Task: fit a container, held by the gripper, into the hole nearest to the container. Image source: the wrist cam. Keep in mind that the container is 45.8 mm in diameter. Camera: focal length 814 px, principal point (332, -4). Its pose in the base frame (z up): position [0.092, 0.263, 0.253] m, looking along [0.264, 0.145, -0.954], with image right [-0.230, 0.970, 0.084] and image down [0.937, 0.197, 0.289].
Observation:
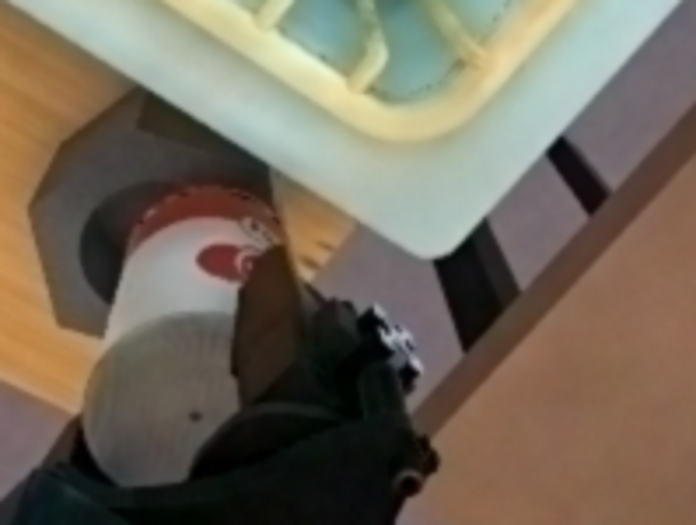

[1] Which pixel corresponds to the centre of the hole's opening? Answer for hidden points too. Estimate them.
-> (161, 252)
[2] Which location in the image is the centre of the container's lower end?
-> (209, 263)
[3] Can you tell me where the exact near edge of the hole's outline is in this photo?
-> (171, 181)
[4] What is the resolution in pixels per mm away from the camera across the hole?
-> 3.0
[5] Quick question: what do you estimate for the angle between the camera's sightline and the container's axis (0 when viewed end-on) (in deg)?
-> 31 degrees
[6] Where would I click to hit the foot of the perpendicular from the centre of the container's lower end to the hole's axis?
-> (154, 286)
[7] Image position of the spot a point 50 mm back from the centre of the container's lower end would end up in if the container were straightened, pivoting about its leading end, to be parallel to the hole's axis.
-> (196, 402)
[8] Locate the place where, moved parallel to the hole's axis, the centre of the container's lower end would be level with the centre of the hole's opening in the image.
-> (213, 230)
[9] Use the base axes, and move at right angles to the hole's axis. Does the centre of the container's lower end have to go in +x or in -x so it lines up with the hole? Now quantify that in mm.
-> +x, 10.0 mm
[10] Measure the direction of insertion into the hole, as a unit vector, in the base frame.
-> [0.00, 0.00, -1.00]
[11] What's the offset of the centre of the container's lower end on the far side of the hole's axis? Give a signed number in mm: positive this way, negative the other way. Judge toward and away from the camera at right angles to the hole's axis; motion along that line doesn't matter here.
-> -9.3
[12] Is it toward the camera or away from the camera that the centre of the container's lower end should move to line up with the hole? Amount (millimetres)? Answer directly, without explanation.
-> away, 9.3 mm
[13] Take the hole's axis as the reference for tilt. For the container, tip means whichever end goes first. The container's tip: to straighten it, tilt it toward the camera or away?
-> Toward, by 4°.
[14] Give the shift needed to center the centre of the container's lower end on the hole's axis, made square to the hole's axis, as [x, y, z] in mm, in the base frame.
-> [10.0, -13.4, 0.0]
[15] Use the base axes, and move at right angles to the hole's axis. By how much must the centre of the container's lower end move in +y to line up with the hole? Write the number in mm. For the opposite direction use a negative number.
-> -13.4
